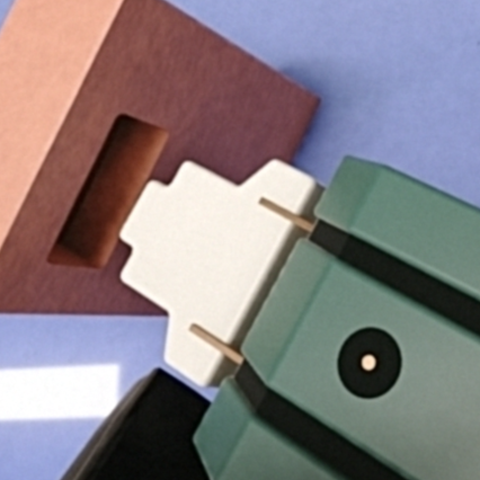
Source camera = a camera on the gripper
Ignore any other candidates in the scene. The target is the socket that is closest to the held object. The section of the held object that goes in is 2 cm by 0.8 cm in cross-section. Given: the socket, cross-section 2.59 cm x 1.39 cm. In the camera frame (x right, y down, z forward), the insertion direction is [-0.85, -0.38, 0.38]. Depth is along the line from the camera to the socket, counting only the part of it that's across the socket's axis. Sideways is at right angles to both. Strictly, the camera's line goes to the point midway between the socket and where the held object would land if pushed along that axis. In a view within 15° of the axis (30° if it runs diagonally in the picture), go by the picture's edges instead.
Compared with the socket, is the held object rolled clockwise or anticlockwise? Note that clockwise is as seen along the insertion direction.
Clockwise
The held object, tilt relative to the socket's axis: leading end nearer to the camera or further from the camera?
Further
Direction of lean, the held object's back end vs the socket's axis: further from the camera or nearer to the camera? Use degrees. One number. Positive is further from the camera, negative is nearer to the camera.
-5
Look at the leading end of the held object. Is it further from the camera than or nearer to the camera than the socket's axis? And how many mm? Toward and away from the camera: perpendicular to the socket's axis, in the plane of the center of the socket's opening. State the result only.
3 mm nearer
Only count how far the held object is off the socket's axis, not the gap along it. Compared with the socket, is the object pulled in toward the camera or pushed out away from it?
Pulled in
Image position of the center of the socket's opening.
(110, 193)
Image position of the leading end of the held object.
(149, 213)
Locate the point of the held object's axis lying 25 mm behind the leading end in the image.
(269, 283)
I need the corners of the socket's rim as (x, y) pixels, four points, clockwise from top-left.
(118, 111), (170, 131), (103, 269), (44, 263)
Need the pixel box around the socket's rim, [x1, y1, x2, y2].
[44, 111, 170, 269]
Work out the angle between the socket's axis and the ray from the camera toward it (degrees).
52
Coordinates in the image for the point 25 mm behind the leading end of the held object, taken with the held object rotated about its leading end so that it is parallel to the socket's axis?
(276, 284)
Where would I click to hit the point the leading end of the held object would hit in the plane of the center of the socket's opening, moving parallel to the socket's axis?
(103, 187)
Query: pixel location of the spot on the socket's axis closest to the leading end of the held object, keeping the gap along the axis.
(156, 219)
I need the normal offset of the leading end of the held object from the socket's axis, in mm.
3
